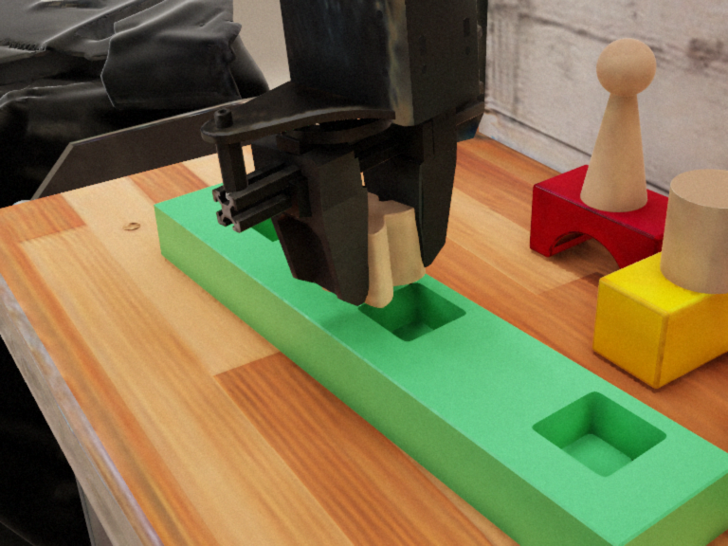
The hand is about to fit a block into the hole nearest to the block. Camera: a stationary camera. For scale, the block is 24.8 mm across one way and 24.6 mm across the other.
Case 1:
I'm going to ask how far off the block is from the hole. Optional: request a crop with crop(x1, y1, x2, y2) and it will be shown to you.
crop(240, 170, 520, 450)
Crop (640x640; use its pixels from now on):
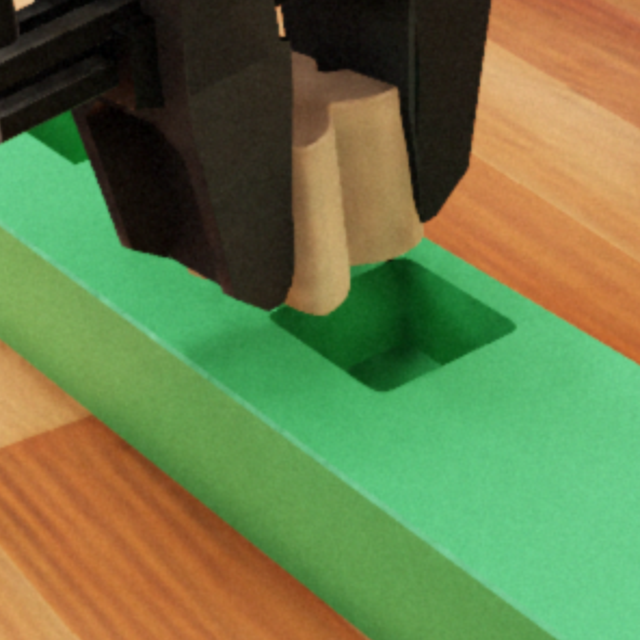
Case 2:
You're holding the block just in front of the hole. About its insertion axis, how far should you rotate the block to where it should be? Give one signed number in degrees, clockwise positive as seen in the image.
+14°
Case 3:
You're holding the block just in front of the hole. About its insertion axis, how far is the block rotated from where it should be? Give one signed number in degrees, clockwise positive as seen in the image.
-14°
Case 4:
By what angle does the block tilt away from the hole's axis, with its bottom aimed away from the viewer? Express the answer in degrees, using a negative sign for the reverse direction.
-1
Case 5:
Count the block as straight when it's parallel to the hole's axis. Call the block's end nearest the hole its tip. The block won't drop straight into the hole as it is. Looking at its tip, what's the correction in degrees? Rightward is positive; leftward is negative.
-4°
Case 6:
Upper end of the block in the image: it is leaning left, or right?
left
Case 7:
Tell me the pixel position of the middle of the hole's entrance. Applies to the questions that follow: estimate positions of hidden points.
(392, 321)
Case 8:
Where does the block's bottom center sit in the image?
(307, 256)
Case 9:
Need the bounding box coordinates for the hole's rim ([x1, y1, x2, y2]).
[263, 255, 524, 395]
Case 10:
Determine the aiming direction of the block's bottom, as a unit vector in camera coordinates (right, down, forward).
[0.11, 0.87, 0.49]
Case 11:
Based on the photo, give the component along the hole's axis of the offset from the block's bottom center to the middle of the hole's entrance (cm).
1.1
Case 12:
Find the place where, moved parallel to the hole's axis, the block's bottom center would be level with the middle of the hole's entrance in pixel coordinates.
(309, 325)
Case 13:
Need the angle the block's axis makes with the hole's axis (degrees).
4
